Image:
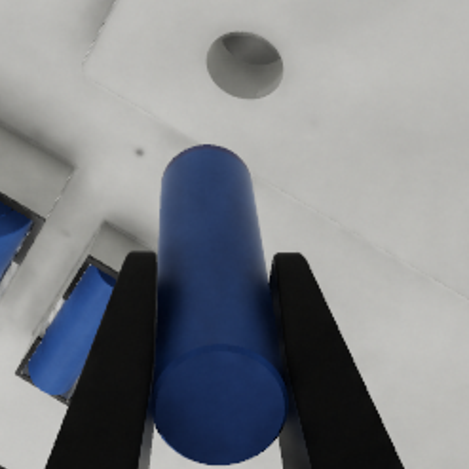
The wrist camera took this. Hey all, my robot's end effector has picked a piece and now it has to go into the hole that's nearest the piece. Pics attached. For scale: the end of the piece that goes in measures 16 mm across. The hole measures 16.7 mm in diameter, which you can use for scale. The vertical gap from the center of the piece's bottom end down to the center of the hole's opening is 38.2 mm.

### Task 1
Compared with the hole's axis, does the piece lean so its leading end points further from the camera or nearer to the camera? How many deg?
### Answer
further, 16 deg

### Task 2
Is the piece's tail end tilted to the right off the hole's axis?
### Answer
yes

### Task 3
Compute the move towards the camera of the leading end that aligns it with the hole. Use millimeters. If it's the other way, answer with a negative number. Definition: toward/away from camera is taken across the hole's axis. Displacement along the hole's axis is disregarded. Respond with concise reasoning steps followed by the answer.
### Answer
Leading end at (206, 185), hole at (244, 66)
Gap along the axis ≈ 38.2 mm
Pushed straight in, it lands at (245, 66)
Its miss has a component of 0.3 px nearer to the camera
Scale that way ≈ 3.88 px/mm
Offset = 0.3 / 3.88 = 0.1 mm
So: -0.1

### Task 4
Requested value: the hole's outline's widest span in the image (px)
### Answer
78 px

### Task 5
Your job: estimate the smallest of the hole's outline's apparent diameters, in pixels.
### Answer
65 px

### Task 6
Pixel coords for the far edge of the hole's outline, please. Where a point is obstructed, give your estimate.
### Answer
(234, 96)

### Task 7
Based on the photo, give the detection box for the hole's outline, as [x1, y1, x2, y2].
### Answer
[206, 32, 283, 99]

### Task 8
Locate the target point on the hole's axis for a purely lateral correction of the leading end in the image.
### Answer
(205, 185)

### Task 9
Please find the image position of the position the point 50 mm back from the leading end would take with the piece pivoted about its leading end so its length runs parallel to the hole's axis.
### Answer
(115, 464)
